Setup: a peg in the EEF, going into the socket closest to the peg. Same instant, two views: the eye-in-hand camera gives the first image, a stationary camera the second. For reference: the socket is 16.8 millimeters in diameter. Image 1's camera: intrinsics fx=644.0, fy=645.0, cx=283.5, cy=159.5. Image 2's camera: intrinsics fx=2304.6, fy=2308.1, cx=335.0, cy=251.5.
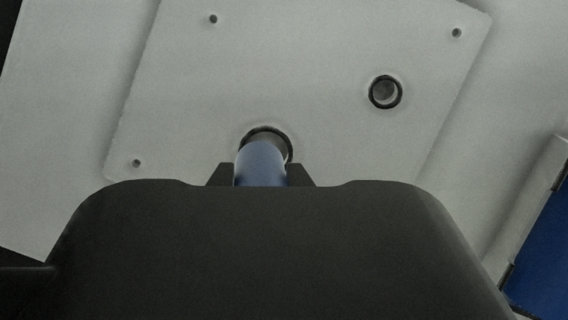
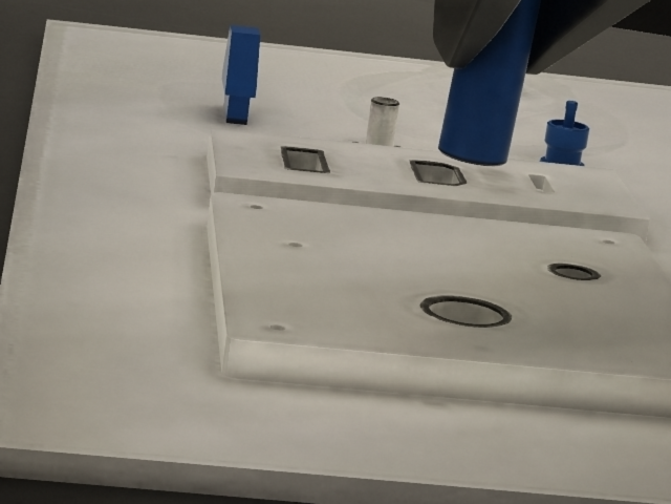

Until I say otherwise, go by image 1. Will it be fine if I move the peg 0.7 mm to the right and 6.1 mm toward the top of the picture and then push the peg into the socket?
No. That move goes the wrong way. Swing the peg's rear end 3 degrees to the left, pivoting on its leading end. Move the peg 0.7 mm to the right and 6.1 mm toward the bottom of the picture. Then slide it straight in.
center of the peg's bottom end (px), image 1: (259, 163)
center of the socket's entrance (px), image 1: (265, 153)
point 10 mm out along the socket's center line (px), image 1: (264, 160)
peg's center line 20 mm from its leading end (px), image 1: (260, 183)
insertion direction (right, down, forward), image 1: [0.01, -0.28, 0.96]
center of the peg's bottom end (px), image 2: (472, 156)
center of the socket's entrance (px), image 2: (466, 311)
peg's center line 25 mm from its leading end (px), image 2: (494, 46)
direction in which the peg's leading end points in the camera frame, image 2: [-0.18, 0.95, 0.27]
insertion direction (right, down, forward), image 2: [-0.13, 0.95, 0.29]
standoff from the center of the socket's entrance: 34.2 mm
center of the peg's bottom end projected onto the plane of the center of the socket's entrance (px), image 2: (450, 302)
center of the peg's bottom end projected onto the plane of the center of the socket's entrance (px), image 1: (263, 137)
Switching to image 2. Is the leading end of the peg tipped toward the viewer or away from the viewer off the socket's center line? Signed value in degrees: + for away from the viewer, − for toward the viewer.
-1
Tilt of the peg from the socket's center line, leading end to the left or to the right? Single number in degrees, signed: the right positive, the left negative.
-3
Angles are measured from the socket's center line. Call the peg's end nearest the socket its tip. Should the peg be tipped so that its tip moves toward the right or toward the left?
Its tip should move toward the right.
